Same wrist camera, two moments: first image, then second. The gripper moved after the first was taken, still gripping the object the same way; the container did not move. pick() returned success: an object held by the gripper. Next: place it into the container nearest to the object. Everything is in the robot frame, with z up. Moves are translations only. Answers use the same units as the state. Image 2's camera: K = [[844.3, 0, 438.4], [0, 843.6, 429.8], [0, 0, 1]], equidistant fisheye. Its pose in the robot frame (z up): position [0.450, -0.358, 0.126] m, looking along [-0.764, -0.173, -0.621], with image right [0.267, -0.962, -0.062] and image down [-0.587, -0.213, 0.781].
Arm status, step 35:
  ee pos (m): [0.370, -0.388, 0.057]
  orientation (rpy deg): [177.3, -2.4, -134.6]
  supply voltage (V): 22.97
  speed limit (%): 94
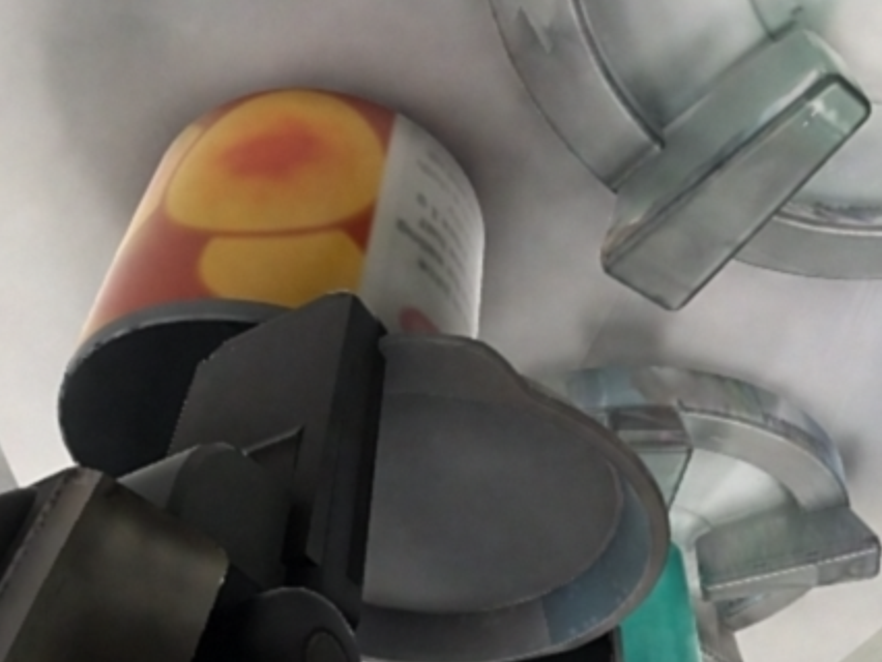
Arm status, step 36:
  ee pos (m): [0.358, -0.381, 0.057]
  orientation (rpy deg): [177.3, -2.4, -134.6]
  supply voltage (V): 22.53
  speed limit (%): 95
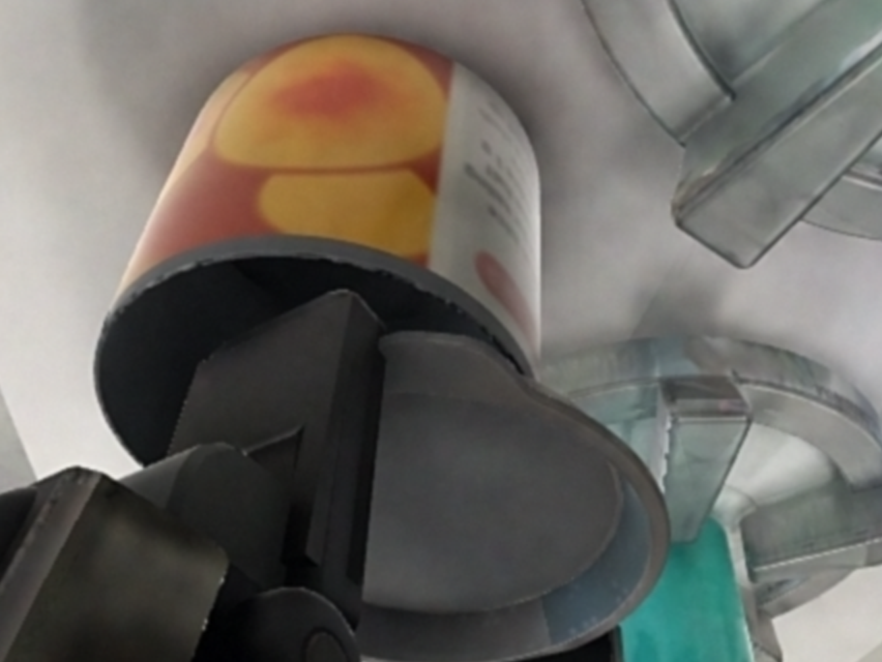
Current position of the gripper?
[0.358, -0.381, 0.057]
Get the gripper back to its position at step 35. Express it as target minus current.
[0.012, -0.007, 0.000]
